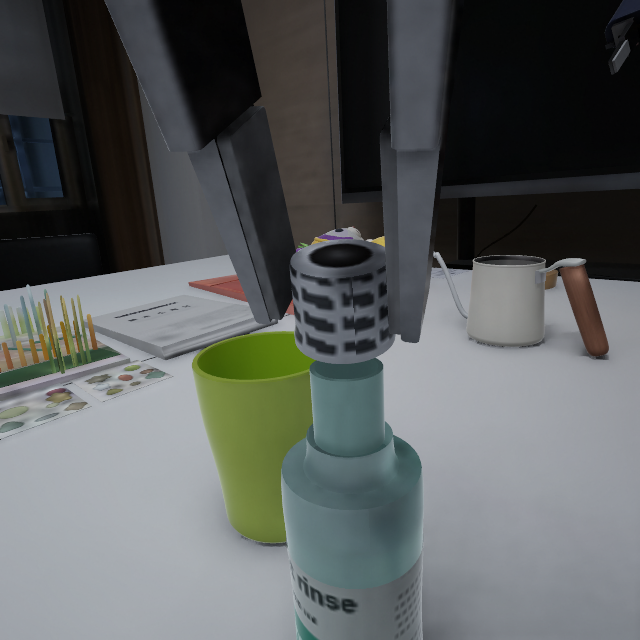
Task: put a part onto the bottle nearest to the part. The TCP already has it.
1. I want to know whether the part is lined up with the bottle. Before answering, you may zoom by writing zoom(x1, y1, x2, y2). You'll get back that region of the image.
zoom(240, 200, 440, 400)
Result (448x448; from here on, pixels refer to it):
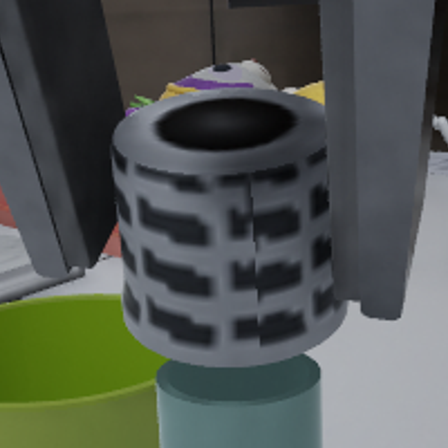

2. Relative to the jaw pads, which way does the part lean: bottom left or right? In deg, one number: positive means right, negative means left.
1

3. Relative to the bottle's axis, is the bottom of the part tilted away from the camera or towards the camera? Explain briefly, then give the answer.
If it were straight, the part would be seen about 72° from end-on
It's seen about 58° from end-on
Its top leans 72 - 58 = 14° towards the camera, so its bottom points away from the camera
Answer: Away

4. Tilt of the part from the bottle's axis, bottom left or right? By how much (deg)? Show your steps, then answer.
Bottom at [234, 301]
20 mm back along its center line: [226, 150]
If it were straight, that would be at [227, 138]
The difference has a component of 2.0 px left
At about 8.78 px/mm, that's 2.0 / 8.78 = 0.2 mm
Its top leans asin(0.2 / 20) = 1° that way, so its bottom points right
Answer: 1° right

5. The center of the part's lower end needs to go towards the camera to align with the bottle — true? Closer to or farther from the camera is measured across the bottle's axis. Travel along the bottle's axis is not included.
Yes

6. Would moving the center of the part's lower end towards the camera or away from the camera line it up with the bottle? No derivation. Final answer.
Towards

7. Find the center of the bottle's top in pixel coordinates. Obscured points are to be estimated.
[237, 372]

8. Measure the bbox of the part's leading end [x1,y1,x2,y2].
[123, 247, 348, 368]

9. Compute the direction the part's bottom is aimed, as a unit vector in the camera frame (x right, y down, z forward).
[0.08, 0.86, 0.50]

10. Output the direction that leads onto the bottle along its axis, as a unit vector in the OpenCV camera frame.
[0.06, 0.96, 0.27]

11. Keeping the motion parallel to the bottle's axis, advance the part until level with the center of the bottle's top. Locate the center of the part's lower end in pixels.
[237, 362]

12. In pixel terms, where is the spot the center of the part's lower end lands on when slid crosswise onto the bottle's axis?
[235, 310]
